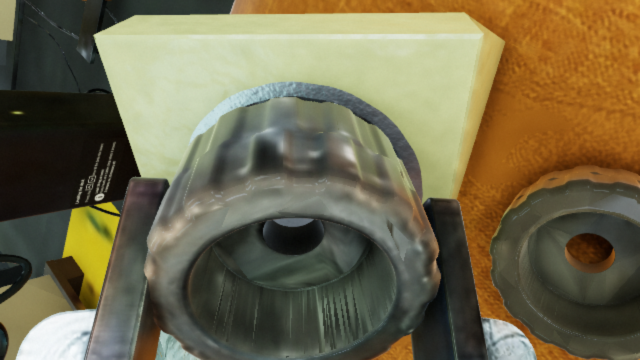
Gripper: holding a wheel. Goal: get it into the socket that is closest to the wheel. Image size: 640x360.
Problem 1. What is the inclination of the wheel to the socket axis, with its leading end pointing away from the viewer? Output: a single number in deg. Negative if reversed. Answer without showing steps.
3
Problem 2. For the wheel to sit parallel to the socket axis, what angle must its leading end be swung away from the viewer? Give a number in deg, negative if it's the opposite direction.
-3
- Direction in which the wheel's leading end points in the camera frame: [-0.06, -0.56, 0.83]
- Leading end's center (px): [293, 205]
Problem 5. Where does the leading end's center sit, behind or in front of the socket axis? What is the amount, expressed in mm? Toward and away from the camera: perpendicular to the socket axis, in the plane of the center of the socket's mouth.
8 mm in front
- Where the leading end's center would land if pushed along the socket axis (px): [301, 173]
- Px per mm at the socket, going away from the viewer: 2.6
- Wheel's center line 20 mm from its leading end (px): [293, 260]
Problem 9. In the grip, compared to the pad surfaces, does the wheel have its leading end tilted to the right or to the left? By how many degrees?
1° right
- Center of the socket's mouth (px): [300, 196]
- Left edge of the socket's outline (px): [196, 171]
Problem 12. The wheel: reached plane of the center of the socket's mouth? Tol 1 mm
No
